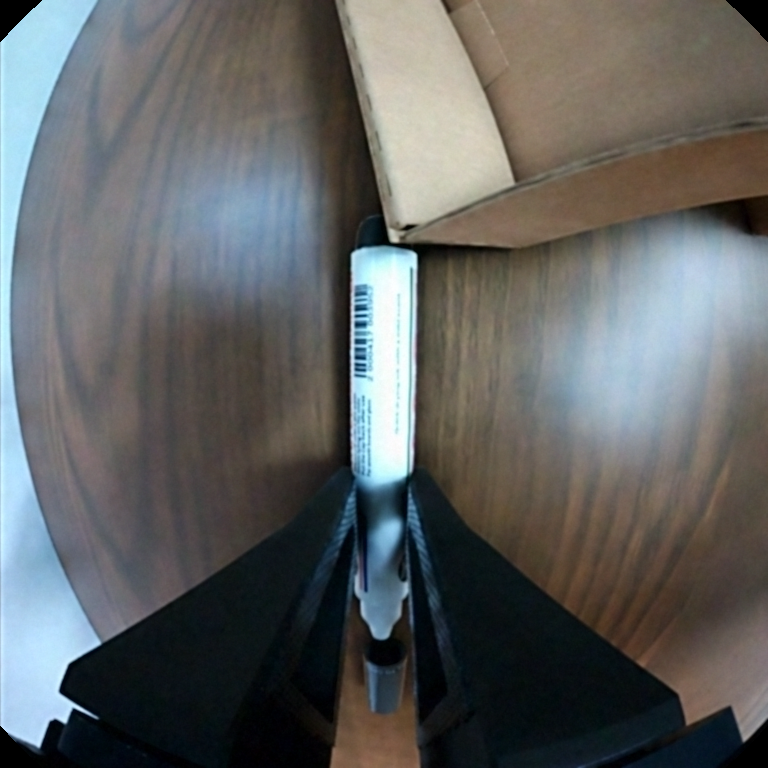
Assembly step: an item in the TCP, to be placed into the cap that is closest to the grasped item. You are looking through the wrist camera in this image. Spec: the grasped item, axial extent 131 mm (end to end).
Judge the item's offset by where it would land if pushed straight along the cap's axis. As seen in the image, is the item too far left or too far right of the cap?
Too far left
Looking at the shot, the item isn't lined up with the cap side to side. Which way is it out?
Left
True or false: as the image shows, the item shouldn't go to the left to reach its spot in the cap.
True
